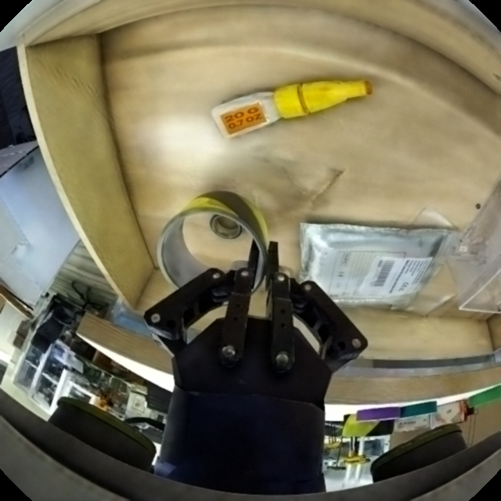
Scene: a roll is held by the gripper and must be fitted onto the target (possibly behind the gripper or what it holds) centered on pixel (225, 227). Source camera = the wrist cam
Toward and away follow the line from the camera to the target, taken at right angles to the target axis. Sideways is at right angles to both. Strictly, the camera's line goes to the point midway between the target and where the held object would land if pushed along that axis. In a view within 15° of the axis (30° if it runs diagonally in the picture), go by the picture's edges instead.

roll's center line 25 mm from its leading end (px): (216, 246)
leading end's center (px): (221, 235)

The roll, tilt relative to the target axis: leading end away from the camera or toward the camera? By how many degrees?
away, 21.3°

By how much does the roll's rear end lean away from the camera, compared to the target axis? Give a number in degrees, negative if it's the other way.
-21.3
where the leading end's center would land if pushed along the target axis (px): (227, 222)
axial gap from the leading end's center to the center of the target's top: 19.6 mm

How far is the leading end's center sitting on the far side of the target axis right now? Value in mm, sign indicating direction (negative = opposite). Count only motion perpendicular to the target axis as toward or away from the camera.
-7.4

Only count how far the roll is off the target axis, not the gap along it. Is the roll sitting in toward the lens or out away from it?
in
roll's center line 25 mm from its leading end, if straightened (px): (214, 254)
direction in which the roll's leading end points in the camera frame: [0.07, -0.46, 0.89]
